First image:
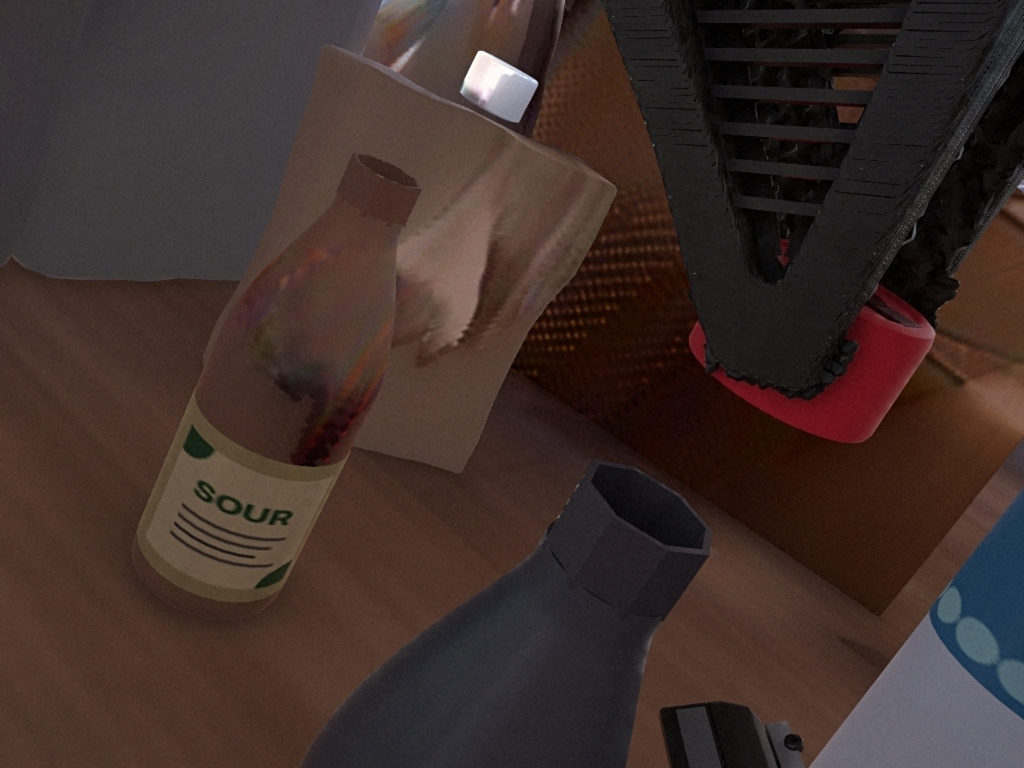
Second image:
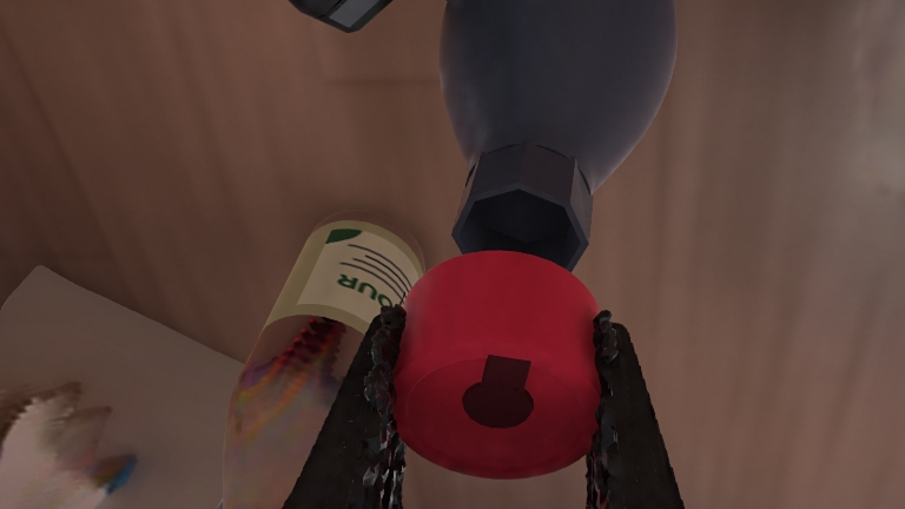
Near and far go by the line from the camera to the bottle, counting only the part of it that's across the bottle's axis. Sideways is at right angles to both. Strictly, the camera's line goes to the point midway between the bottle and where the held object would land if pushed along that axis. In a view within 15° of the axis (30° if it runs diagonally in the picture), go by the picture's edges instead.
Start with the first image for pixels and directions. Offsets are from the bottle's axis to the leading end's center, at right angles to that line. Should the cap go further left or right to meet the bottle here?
left
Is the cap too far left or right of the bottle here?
right
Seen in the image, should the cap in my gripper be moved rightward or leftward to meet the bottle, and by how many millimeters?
Leftward, 6.7 mm
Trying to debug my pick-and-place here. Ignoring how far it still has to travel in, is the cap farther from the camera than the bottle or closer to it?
Closer
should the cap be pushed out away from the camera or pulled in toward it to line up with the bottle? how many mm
pushed out away from the camera, 2.8 mm
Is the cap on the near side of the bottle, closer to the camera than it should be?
Yes
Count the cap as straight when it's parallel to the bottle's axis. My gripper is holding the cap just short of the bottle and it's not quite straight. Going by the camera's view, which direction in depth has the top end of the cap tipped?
Toward the camera
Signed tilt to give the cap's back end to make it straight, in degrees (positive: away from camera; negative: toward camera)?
+4°
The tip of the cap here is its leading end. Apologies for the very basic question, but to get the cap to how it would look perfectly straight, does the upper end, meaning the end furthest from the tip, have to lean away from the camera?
Yes
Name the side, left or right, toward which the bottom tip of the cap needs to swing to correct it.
left
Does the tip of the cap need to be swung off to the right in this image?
No.
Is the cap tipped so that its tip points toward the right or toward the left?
Its tip points toward the right.
